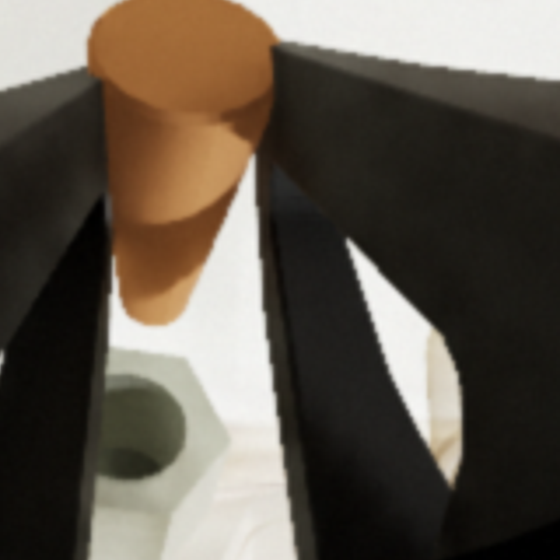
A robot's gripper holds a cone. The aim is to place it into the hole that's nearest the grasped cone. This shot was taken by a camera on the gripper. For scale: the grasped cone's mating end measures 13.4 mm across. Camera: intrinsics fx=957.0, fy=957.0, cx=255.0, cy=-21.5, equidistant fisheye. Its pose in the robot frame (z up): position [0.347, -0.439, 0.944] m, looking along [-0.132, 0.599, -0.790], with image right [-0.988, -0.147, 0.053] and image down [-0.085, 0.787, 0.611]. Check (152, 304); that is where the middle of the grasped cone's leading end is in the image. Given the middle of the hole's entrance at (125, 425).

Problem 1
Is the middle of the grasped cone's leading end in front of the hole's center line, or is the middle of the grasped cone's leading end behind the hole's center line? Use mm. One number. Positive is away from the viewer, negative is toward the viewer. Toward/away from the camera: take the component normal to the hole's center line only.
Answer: +7
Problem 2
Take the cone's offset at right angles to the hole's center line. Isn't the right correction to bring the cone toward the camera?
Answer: Yes
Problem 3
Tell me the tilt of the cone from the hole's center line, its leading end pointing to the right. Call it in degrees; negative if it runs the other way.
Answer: 0
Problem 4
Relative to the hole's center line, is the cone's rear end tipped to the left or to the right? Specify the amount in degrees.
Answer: 0°
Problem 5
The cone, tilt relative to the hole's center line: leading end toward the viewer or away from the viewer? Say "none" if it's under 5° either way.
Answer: none
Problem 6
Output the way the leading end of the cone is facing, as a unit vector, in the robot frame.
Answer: [0.00, 1.00, 0.00]
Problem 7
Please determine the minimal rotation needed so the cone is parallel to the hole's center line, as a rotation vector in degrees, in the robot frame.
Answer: [0, 0, 0]
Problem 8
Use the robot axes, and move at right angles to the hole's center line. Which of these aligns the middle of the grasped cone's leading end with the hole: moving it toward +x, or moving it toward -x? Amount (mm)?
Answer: 2 mm +x
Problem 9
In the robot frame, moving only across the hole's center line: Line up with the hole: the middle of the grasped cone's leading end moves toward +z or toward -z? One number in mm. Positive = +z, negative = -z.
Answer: +7
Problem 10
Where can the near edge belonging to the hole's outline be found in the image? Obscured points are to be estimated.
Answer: (119, 480)
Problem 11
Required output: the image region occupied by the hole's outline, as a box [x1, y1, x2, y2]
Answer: [64, 373, 186, 480]
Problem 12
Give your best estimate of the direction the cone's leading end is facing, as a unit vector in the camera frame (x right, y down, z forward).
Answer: [-0.15, 0.79, 0.60]
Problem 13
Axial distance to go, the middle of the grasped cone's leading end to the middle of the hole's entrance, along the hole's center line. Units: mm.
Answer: 18 mm
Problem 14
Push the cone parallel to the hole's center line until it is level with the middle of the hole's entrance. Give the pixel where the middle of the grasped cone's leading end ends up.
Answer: (143, 377)
